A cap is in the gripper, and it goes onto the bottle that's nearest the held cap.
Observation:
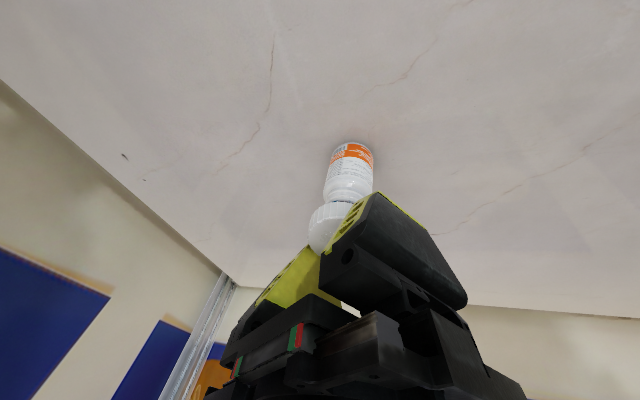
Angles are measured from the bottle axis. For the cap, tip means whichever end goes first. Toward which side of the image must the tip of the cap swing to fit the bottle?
Right

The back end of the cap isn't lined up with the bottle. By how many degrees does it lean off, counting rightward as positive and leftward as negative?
+4°

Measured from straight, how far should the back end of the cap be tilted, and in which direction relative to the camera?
11°, away from the camera

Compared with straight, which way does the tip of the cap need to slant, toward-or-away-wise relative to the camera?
Toward the camera

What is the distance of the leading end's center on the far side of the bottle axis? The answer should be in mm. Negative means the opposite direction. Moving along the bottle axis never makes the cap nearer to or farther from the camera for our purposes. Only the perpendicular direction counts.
-21.2

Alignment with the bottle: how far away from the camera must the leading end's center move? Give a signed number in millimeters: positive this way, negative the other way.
21.2
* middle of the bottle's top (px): [344, 215]
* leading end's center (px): [340, 225]
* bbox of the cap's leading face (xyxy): [310, 201, 370, 246]
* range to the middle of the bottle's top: 19.4 cm
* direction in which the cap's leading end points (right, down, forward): [0.10, -0.59, 0.80]
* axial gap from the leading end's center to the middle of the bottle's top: 26.9 mm
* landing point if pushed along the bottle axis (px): [344, 197]
